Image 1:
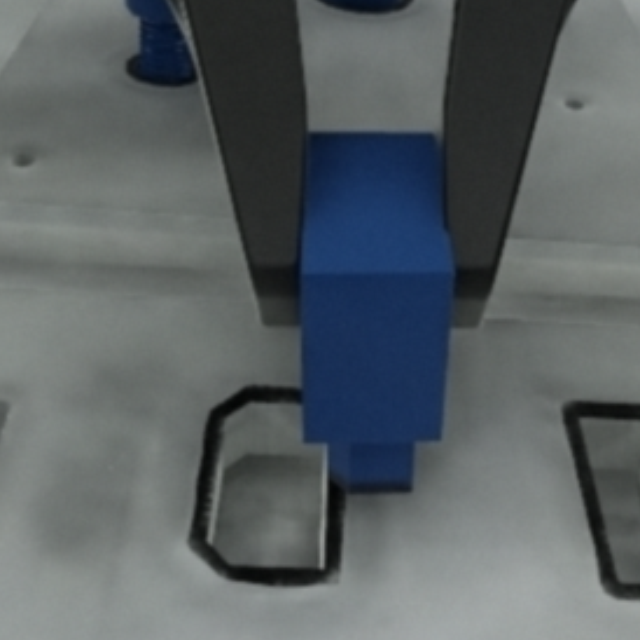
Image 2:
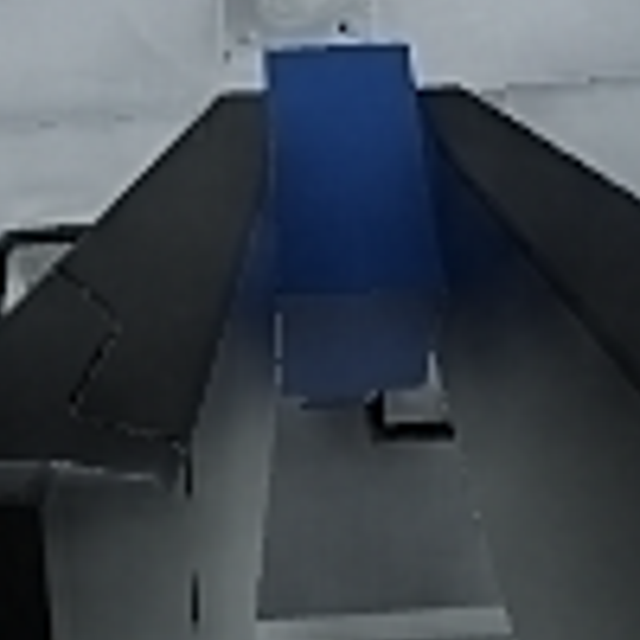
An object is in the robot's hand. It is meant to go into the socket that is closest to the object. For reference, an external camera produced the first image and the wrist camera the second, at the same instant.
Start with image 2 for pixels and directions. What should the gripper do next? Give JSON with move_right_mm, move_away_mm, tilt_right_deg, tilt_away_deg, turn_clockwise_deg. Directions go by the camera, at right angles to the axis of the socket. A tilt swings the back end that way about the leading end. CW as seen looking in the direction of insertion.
{"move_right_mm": 8.7, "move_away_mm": 2.5, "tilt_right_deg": -5, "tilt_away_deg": 1, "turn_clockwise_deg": 1}
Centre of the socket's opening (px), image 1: [272, 475]
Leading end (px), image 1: [367, 424]
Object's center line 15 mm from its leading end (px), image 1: [371, 303]
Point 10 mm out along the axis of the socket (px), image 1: [277, 400]
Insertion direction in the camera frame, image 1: [-0.12, 0.86, 0.50]
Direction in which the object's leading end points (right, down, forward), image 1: [-0.04, 0.87, 0.49]
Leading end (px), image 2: [337, 313]
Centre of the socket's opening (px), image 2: [431, 312]
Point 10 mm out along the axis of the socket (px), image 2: [432, 261]
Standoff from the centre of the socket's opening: 5.4 mm
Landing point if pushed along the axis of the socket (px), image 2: [340, 339]
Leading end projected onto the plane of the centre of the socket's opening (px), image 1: [362, 463]
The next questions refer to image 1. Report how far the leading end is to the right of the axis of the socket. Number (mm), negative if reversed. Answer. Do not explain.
8.7
